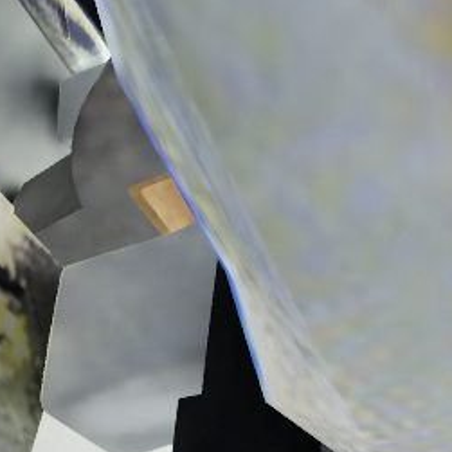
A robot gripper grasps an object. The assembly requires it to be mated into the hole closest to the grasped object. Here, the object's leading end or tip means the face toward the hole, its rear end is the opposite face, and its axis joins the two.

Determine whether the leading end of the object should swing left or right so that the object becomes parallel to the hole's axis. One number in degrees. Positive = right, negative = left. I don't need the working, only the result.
9
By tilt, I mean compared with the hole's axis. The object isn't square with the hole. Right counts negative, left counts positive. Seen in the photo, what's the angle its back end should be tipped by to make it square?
9°
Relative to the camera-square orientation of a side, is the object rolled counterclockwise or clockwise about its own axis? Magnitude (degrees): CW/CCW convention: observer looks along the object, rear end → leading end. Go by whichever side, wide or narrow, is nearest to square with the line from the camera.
29° counterclockwise
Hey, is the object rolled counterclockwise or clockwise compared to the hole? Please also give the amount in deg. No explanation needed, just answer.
3° clockwise
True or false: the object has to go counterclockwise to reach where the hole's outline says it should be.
True.
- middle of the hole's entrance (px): (268, 200)
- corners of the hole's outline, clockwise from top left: (137, 189), (359, 117), (403, 215), (199, 267)
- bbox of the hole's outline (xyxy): [137, 117, 403, 267]
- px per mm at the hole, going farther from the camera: 2.8
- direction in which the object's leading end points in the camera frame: [-0.10, -0.79, 0.60]
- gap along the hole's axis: 22.6 mm
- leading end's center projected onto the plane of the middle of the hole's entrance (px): (216, 199)
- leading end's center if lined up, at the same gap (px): (258, 263)
